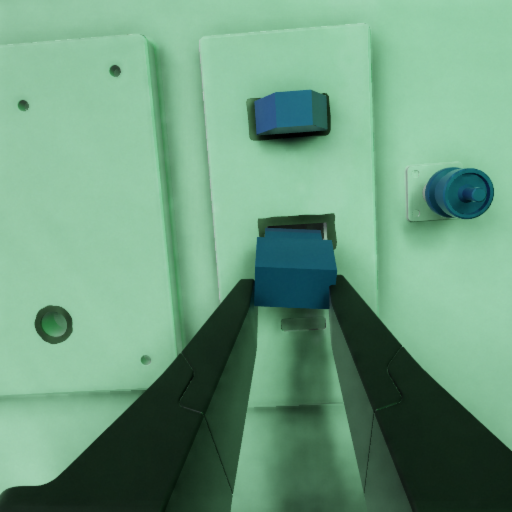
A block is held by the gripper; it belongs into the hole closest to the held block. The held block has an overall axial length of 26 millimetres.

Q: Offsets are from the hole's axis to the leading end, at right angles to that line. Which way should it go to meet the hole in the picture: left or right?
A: Right
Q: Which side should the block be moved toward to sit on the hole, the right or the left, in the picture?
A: right
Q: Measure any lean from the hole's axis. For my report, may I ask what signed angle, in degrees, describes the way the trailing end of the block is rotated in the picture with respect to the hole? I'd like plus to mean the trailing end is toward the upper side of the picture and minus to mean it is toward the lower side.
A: -21°
